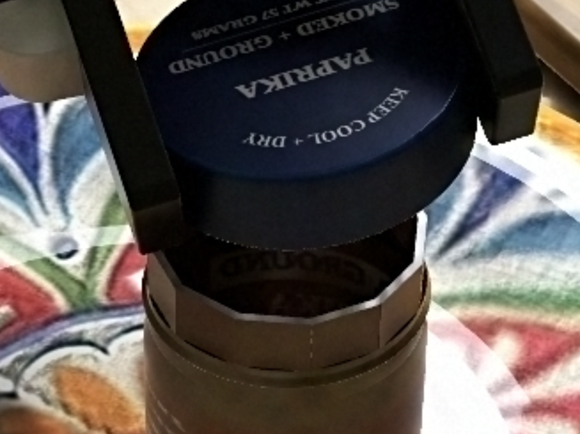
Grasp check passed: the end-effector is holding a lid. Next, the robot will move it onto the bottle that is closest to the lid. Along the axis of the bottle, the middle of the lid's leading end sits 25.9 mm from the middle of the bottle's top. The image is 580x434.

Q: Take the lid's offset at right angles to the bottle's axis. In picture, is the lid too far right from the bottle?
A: Yes

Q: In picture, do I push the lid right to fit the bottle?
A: No

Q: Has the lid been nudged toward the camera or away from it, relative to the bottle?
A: Toward it

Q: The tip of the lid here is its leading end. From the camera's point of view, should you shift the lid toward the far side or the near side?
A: The far side

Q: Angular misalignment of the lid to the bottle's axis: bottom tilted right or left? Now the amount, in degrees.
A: 8.3 degrees right

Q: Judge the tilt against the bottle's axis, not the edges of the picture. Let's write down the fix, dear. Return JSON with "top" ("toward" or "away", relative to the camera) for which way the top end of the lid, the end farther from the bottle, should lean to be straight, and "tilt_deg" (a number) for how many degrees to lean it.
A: {"top": "away", "tilt_deg": 3.0}

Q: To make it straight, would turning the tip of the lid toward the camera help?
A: Yes

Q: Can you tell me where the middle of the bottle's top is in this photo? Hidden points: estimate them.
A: (288, 228)

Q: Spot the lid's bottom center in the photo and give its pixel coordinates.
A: (310, 131)

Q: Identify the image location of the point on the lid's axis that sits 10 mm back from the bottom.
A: (302, 81)

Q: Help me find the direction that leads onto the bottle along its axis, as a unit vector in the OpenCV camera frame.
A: [-0.08, 0.78, 0.62]

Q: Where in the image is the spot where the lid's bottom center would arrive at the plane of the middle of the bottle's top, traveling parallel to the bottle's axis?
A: (305, 258)

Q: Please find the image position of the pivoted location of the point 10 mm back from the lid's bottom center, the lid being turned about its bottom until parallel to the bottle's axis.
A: (311, 79)
